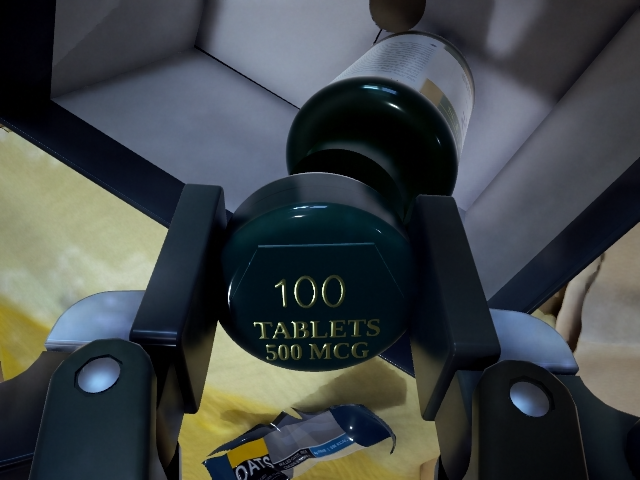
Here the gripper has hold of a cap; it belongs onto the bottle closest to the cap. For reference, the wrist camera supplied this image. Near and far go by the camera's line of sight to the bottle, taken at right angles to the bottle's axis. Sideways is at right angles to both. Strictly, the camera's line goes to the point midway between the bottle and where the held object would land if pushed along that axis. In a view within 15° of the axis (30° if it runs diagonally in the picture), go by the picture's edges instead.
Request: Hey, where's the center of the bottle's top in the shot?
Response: (342, 207)

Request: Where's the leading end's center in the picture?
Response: (315, 255)

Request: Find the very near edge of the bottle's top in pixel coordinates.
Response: (371, 158)

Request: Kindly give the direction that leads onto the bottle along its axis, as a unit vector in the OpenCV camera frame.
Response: [0.33, -0.52, 0.79]

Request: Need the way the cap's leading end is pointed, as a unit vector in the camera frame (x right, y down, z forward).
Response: [-0.03, -0.53, 0.85]

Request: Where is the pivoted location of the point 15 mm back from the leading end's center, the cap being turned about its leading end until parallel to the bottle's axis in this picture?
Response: (288, 299)

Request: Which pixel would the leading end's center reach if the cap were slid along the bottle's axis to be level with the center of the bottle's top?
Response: (343, 209)

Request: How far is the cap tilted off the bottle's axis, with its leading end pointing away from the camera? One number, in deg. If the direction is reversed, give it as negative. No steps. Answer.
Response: +11

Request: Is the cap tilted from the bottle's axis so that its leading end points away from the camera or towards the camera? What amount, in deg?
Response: away, 11°

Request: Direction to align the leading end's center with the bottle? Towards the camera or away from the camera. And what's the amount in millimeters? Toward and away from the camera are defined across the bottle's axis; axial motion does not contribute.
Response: towards, 0.2 mm

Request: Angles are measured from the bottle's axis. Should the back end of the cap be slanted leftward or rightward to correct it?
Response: It should be slanted leftward.

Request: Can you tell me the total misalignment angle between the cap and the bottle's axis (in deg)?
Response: 21°
